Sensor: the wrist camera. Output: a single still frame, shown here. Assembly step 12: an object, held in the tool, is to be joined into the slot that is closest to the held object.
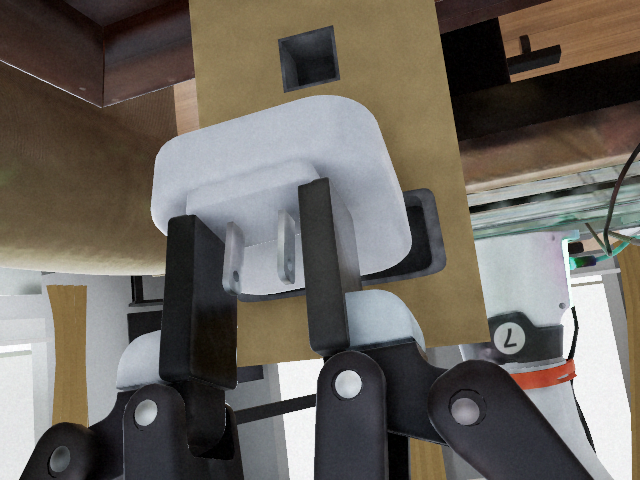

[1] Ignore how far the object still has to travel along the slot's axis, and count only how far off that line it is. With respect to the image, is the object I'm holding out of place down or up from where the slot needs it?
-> down
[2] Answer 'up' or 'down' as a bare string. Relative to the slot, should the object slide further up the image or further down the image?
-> up
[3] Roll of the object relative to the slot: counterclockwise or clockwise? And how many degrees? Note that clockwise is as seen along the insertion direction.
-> counterclockwise, 2.5°
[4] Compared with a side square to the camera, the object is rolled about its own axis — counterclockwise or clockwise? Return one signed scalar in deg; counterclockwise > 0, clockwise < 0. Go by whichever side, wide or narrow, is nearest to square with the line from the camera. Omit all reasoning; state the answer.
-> -29.7
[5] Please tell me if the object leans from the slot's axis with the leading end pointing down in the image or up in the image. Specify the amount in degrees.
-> down, 18.9°
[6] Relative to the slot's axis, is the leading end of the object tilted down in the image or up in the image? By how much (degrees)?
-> down, 18.9°
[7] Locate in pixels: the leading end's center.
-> (322, 255)
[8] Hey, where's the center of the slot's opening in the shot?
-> (331, 247)
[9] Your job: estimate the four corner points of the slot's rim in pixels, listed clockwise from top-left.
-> (239, 225), (421, 193), (433, 272), (246, 298)
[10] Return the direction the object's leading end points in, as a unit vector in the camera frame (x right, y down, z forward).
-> [0.32, 0.43, 0.84]
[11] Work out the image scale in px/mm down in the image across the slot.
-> 2.9
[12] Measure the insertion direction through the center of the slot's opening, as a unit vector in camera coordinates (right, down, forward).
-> [0.25, 0.12, 0.96]
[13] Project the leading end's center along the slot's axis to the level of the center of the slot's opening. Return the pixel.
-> (329, 258)
